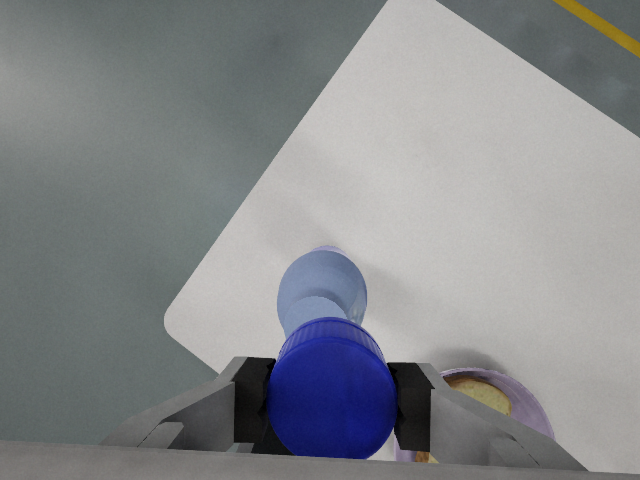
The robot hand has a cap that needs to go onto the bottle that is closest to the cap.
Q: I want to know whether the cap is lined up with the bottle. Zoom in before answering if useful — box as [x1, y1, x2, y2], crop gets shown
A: [240, 240, 450, 450]
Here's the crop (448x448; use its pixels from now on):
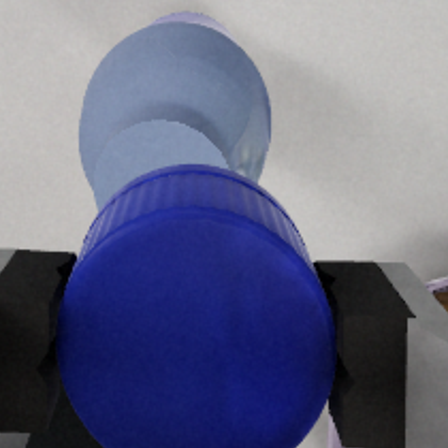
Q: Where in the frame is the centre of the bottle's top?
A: (162, 190)
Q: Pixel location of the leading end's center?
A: (193, 277)
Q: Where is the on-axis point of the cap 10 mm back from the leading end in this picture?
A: (193, 313)
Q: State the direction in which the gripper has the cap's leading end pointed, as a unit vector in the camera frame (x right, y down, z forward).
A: [0.05, 0.01, 1.00]
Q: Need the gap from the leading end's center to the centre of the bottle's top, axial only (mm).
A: 32.6
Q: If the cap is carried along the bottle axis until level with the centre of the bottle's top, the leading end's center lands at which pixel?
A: (194, 200)
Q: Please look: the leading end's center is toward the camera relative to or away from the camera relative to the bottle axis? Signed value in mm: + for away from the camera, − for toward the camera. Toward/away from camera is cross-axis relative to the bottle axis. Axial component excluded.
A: 1.5
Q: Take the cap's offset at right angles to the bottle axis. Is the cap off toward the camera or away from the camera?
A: away from the camera
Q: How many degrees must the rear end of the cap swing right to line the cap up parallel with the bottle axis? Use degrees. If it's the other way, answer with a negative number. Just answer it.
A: 0
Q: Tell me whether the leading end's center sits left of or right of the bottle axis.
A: right
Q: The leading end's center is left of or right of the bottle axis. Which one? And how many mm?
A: 7.8 mm right
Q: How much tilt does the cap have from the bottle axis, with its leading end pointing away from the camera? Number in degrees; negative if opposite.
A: 1
